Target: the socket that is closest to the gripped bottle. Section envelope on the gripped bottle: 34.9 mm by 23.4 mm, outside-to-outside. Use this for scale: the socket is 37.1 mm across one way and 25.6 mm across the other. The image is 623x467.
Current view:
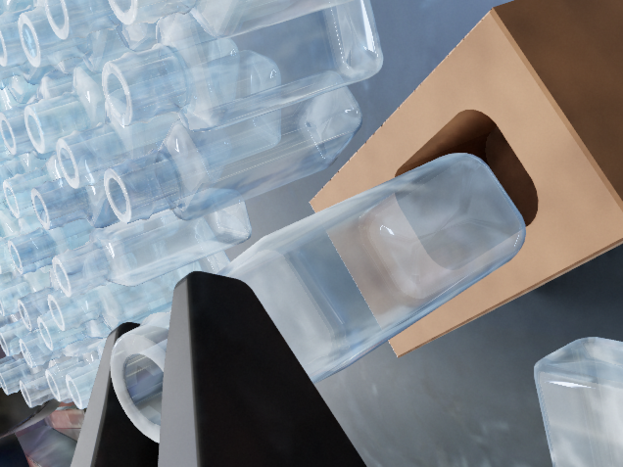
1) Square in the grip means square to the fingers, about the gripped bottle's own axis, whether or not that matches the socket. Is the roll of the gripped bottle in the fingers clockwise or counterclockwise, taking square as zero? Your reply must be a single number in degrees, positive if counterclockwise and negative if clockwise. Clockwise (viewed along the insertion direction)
+1

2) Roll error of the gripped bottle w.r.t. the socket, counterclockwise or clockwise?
Clockwise

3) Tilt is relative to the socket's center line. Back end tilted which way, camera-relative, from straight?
Toward the camera.

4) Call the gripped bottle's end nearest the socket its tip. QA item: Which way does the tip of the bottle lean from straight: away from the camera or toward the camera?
The tip leans 16° away from the camera.
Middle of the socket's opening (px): x=458, y=194
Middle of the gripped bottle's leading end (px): x=442, y=228
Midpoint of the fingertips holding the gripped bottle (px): x=177, y=308
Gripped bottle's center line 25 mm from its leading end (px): x=371, y=268
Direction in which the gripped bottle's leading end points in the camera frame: [0.73, -0.31, 0.61]
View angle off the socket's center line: 49 deg
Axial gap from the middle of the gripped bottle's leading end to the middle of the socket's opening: 7.1 mm
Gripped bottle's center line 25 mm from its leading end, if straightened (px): x=345, y=272
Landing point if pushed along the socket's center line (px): x=468, y=217
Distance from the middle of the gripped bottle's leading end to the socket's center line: 5.1 mm
